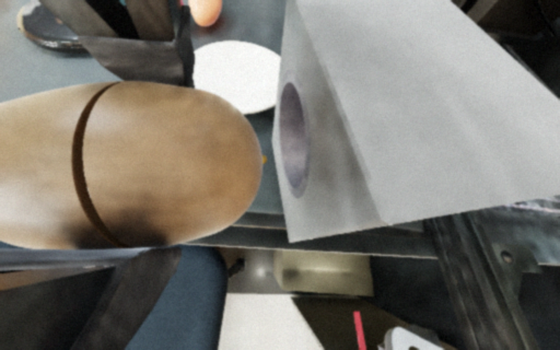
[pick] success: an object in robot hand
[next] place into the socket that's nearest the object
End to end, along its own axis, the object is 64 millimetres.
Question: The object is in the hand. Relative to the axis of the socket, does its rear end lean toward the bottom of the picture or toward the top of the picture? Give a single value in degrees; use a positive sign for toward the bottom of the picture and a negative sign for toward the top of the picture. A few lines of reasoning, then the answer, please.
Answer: Leading end at (267, 159)
50 mm back along its center line: (89, 171)
If it were straight, that would be at (87, 175)
The difference has a component of 3.8 px toward the top of the picture
At about 3.66 px/mm, that's 3.8 / 3.66 = 1.0 mm
Its rear end leans asin(1.0 / 50) = 1° that way, so its leading end points toward the bottom of the picture
Answer: -1
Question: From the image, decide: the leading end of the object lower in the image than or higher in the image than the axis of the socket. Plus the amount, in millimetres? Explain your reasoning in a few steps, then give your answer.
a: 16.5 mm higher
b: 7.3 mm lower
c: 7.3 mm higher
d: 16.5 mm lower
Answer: Leading end at (267, 159), socket at (289, 137)
Gap along the axis ≈ 13.5 mm
Pushed straight in, it lands at (306, 155)
Its miss has a component of 18.4 px toward the bottom of the picture
Scale that way ≈ 2.51 px/mm
Offset = 18.4 / 2.51 = 7.3 mm
Answer: b
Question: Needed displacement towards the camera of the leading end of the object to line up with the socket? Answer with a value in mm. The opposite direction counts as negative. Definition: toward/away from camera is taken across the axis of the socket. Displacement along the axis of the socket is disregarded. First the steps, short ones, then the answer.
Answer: Leading end at (267, 159), socket at (289, 137)
Gap along the axis ≈ 13.5 mm
Pushed straight in, it lands at (306, 155)
Its miss has a component of 16.0 px nearer to the camera
Scale that way ≈ 0.67 px/mm
Offset = 16.0 / 0.67 = 23.9 mm
Answer: -23.9
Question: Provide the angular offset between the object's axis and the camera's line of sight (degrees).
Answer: 86 degrees
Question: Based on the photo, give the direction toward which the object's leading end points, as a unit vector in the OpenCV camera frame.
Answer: [0.99, -0.08, 0.14]
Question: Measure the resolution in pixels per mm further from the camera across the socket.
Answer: 0.5
